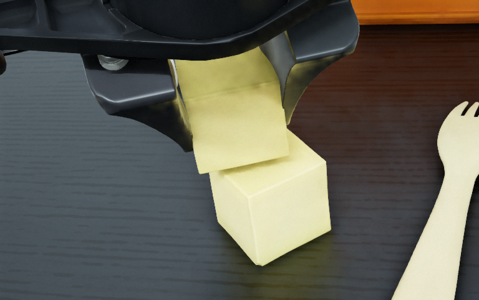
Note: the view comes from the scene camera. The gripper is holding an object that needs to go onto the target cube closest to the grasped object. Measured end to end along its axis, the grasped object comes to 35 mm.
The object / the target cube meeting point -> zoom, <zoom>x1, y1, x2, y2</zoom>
<zoom>110, 10, 380, 280</zoom>
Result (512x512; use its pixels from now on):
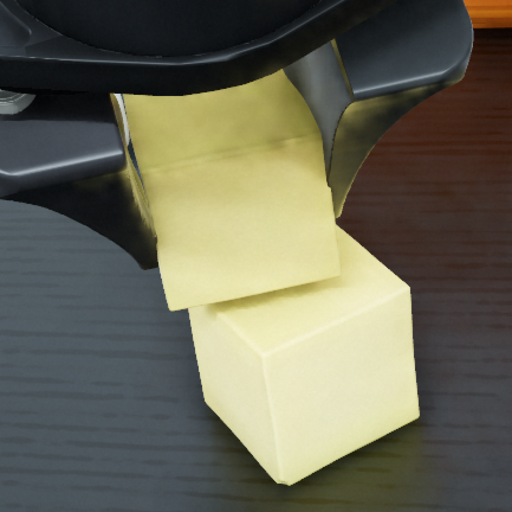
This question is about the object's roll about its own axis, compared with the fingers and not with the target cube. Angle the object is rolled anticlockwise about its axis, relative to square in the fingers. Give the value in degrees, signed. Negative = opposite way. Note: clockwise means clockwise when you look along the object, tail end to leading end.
-2
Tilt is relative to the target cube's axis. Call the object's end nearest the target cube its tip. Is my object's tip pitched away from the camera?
Yes.
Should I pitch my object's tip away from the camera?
No.
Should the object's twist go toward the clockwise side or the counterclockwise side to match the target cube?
counterclockwise
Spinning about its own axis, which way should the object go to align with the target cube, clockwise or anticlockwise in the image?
It should go anticlockwise.
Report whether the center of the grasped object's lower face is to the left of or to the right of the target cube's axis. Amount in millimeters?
left, 9 mm
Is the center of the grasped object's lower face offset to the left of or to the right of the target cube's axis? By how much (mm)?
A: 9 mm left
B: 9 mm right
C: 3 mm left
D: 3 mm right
A
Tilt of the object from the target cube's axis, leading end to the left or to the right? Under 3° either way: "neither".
neither
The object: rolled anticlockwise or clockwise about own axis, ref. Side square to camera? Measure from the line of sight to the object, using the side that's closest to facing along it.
anticlockwise
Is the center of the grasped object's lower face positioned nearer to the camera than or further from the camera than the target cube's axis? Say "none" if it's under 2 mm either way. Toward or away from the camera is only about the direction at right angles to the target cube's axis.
further
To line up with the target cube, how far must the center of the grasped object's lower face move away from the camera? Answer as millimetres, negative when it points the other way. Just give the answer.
-6
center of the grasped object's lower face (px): (242, 241)
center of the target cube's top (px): (292, 278)
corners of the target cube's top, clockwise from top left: (178, 271), (320, 207), (412, 284), (261, 357)
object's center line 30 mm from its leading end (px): (222, 121)
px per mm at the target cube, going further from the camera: 3.0
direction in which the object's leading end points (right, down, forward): [0.12, 0.74, 0.66]
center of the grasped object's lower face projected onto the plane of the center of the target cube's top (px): (246, 268)
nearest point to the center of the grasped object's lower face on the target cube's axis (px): (288, 251)
